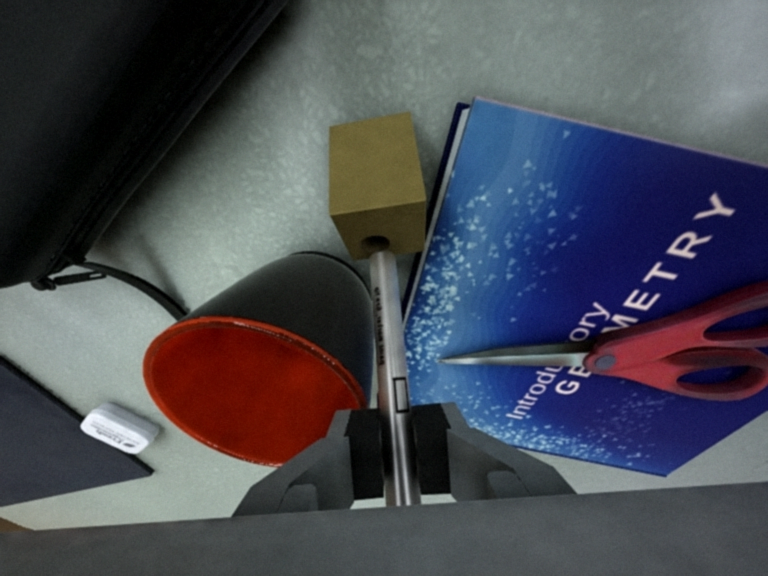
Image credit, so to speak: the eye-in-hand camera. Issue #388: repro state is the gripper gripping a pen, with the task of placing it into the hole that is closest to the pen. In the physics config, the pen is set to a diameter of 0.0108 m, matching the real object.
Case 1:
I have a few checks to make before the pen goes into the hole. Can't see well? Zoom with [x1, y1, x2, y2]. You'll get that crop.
[290, 210, 440, 360]
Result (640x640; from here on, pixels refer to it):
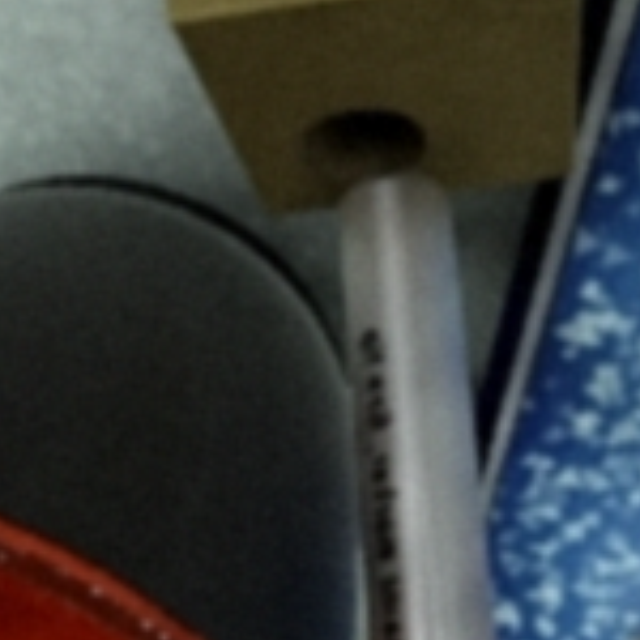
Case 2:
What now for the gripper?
Move the pen 3 mm left and 5 mm toward the camera. Then push it straight in.
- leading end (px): (393, 196)
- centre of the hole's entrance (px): (363, 146)
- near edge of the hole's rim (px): (359, 109)
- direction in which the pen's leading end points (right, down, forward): [-0.08, -0.92, 0.39]
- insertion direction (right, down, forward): [-0.08, -0.92, 0.39]
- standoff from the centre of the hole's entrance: 3 mm
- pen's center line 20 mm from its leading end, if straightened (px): (410, 387)
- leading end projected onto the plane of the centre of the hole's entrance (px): (391, 174)
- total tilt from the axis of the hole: 0 degrees
